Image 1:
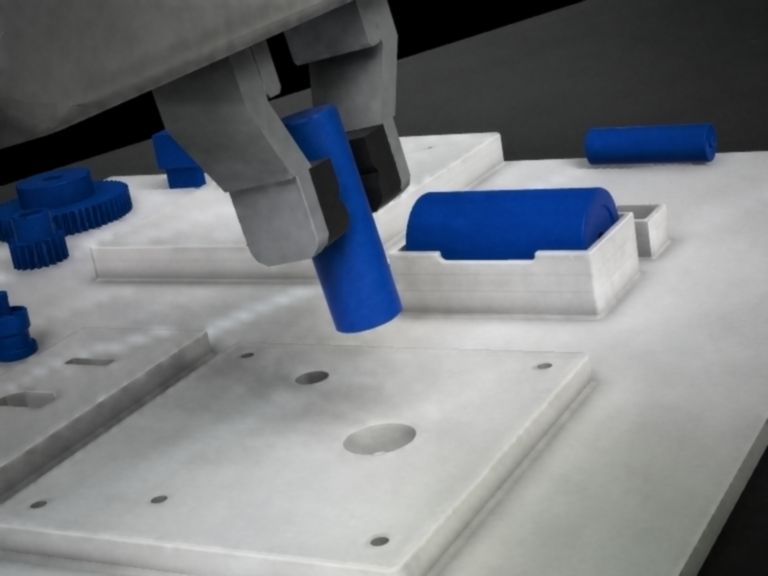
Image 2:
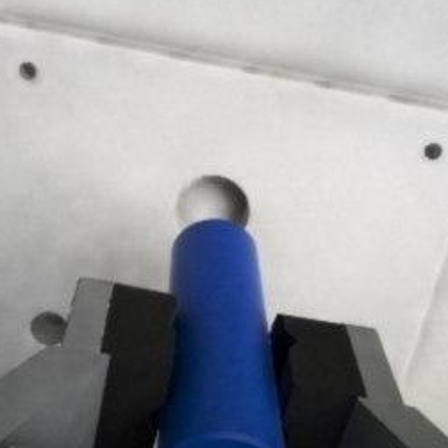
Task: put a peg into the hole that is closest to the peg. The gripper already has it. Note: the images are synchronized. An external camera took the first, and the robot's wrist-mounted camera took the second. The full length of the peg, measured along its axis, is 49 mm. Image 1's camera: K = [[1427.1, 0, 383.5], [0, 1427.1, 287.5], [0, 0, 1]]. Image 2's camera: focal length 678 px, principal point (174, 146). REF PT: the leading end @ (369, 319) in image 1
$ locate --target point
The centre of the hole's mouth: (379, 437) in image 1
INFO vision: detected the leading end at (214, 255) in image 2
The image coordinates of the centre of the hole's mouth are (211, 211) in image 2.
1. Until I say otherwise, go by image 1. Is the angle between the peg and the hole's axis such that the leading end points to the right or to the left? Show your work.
Leading end at (369, 319)
30 mm back along its center line: (328, 196)
If it were straight, that would be at (347, 193)
The difference has a component of 19.4 px to the left
At about 4.51 px/mm, that's 19.4 / 4.51 = 4.3 mm
Its tail end leans asin(4.3 / 30) = 8° that way, so its leading end points to the right
Answer: Right
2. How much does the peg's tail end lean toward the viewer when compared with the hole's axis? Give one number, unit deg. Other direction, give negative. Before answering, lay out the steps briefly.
Leading end at (369, 319)
30 mm back along its center line: (328, 196)
If it were straight, that would be at (347, 193)
The difference has a component of 1.7 px away from the viewer
At about 1.07 px/mm, that's 1.7 / 1.07 = 1.6 mm
Its tail end leans asin(1.6 / 30) = 3° that way, so its leading end points toward the viewer
Answer: -3
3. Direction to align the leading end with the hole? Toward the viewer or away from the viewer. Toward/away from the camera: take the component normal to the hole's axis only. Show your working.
Image 1: leading end at (369, 319), hole at (379, 437)
Image 2: leading end at (214, 255), hole at (211, 211)
Let g be the gap along the axis, d the offset away from image 1's camera, and s the offset to the right in image 1
s ≈ 2.6 mm
In image 1 it looks 26.7 mm out along the axis: 0.92 g + 0.4 d = 26.7
In image 2 it looks 0.2 mm across the axis (right is positive): -0.95 d - 0.3 s = 0.2
Solving: g = 29.5 mm, d = -1.0 mm
Answer: Away
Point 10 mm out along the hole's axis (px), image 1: (372, 398)
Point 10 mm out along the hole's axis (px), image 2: (212, 228)
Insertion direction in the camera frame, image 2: [0.04, -0.27, 0.96]
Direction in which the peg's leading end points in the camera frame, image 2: [0.03, -0.41, 0.91]
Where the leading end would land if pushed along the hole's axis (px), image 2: (211, 200)
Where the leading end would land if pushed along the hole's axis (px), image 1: (390, 437)
